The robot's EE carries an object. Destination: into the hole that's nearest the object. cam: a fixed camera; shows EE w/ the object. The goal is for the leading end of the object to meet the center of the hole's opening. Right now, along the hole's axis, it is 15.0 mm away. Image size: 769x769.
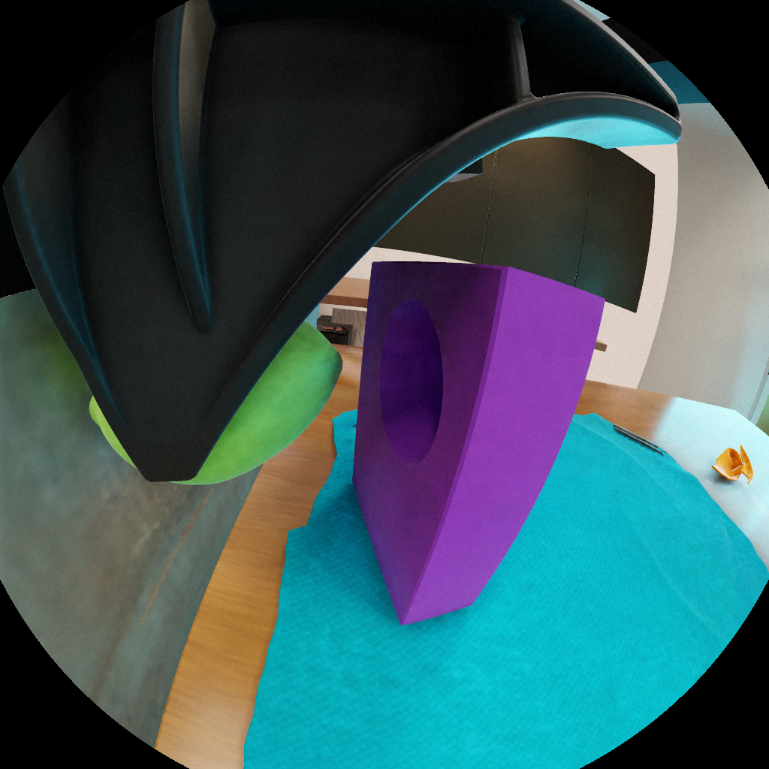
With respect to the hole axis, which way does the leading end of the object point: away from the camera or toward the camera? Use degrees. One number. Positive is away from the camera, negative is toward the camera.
-4

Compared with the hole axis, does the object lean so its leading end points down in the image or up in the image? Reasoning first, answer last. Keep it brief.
Leading end at (342, 360)
50 mm back along its center line: (158, 396)
If it were straight, that would be at (149, 361)
The difference has a component of 35.4 px down in the image
At about 3.97 px/mm, that's 35.4 / 3.97 = 8.9 mm
Its tail end leans asin(8.9 / 50) = 10° that way, so its leading end points up in the image
Answer: up

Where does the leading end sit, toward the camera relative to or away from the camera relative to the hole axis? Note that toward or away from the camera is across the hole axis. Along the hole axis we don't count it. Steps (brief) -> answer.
Leading end at (342, 360), hole at (403, 382)
Gap along the axis ≈ 15.0 mm
Pushed straight in, it lands at (400, 362)
Its miss has a component of 2.9 px away from the camera
Scale that way ≈ 1.38 px/mm
Offset = 2.9 / 1.38 = 2.1 mm
Answer: away

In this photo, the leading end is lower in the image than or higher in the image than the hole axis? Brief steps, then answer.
Leading end at (342, 360), hole at (403, 382)
Gap along the axis ≈ 15.0 mm
Pushed straight in, it lands at (400, 362)
Its miss has a component of 20.4 px up in the image
Scale that way ≈ 3.93 px/mm
Offset = 20.4 / 3.93 = 5.2 mm
Answer: higher

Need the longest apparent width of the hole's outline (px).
166 px

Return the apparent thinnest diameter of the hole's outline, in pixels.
63 px

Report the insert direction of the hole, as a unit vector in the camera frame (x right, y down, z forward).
[0.95, 0.00, 0.30]

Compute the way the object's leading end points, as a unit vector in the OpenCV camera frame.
[0.96, -0.18, 0.21]

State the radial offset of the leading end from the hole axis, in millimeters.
5.6 mm
